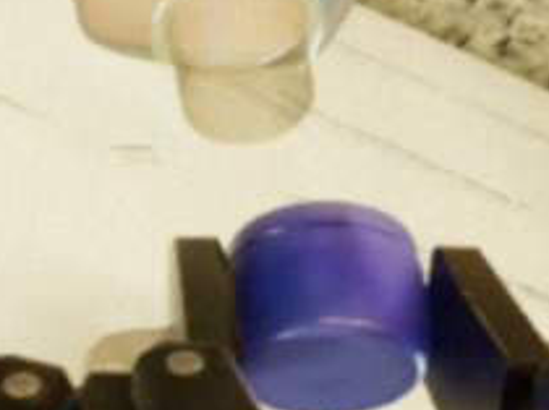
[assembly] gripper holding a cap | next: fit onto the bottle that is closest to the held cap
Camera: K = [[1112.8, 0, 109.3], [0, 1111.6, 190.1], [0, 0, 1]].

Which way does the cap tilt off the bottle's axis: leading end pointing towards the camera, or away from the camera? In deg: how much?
7 degrees towards
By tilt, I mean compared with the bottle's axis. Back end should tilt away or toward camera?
toward
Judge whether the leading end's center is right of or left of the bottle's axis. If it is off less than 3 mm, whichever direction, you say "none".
right
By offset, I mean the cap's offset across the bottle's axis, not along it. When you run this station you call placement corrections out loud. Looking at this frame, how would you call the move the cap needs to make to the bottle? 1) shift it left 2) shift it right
1
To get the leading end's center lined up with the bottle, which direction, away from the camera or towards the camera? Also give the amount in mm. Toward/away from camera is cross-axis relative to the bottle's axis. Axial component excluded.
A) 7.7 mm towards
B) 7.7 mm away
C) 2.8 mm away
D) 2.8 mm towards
A
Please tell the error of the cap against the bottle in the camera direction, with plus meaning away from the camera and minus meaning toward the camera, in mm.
+7.7 mm
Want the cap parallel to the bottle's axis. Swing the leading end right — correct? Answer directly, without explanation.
no
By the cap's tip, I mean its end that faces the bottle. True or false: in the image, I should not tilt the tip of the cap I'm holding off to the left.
False
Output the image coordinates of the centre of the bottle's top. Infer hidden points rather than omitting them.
(247, 98)
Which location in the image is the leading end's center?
(318, 254)
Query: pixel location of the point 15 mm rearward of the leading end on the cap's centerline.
(325, 337)
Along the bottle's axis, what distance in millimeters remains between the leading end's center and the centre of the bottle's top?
30.9 mm
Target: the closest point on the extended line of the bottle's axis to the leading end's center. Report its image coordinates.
(268, 229)
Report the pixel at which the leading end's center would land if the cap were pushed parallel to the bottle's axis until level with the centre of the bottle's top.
(292, 123)
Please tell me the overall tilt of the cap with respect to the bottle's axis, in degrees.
8
